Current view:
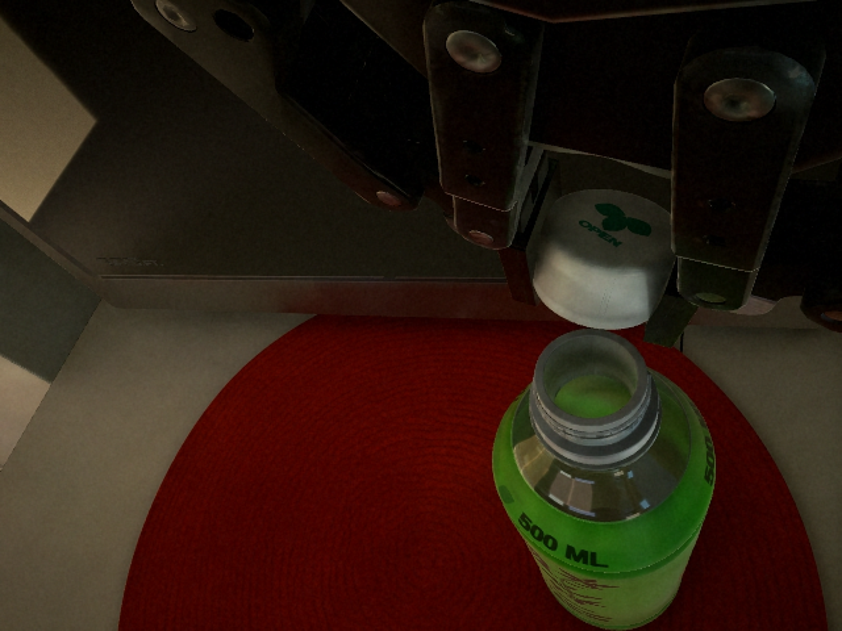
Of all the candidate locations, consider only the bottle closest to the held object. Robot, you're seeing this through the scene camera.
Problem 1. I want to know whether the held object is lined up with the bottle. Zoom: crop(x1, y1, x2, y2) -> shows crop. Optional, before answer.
crop(310, 160, 710, 560)
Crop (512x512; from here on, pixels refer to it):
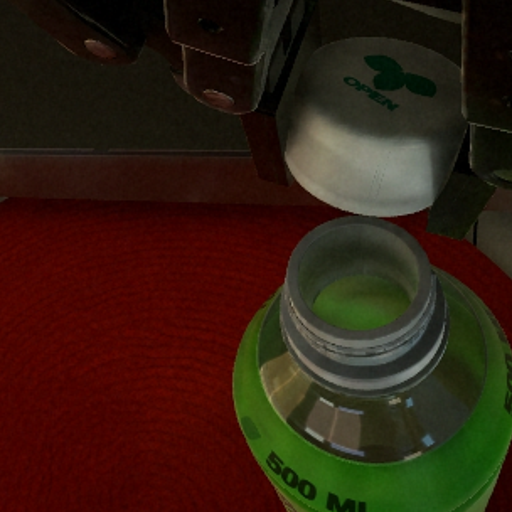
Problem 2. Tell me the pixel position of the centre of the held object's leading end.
[366, 160]
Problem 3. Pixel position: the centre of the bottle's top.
[357, 274]
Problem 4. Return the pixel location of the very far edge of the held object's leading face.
[356, 109]
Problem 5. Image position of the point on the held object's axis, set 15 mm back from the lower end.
[384, 93]
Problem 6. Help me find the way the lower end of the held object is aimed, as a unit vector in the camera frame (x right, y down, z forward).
[0.00, 0.71, 0.70]
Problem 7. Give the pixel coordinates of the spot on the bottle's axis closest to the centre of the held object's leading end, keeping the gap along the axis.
[354, 248]
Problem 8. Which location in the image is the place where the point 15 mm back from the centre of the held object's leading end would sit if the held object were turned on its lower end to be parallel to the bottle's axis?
[363, 109]
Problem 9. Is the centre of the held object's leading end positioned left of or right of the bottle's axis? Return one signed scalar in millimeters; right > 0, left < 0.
3
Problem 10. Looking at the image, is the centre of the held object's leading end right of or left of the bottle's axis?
Right
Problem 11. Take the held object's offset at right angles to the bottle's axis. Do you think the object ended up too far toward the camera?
No
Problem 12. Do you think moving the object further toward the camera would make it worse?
No
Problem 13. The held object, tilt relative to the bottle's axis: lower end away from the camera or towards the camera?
Towards
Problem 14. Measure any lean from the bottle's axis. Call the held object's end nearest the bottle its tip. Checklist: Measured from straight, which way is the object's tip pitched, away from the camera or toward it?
The tip is pitched 14° toward the camera.
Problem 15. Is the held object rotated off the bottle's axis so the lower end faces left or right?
Left
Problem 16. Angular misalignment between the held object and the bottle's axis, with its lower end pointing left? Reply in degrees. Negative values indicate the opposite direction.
14
